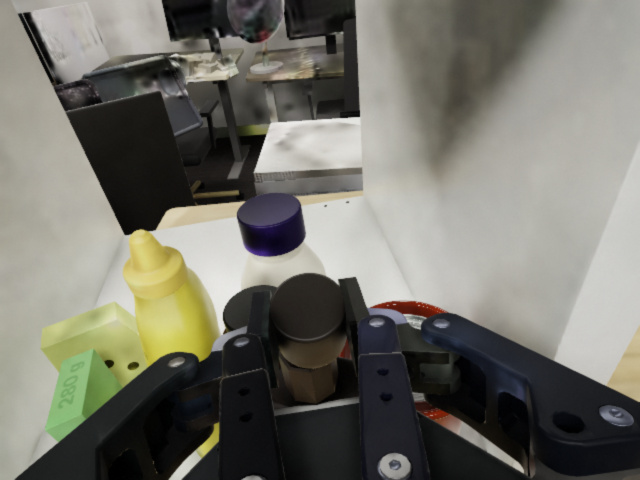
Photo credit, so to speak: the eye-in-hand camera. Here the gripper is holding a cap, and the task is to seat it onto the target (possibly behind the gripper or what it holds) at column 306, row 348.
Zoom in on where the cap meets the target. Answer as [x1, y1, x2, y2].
[240, 240, 410, 410]
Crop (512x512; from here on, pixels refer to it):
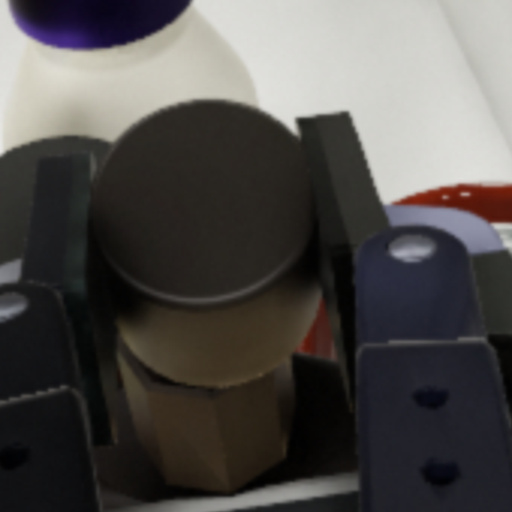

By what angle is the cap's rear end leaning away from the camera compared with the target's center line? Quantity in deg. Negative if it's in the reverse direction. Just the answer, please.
-16

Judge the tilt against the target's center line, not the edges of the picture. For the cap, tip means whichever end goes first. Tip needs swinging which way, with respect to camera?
Toward the camera.
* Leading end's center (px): (216, 282)
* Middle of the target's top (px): (200, 326)
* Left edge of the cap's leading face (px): (109, 303)
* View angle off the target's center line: 39 degrees
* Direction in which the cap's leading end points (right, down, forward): [0.05, 0.61, 0.79]
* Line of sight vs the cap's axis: 25 degrees
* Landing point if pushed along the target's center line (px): (223, 323)
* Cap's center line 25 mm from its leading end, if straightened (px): (194, 154)
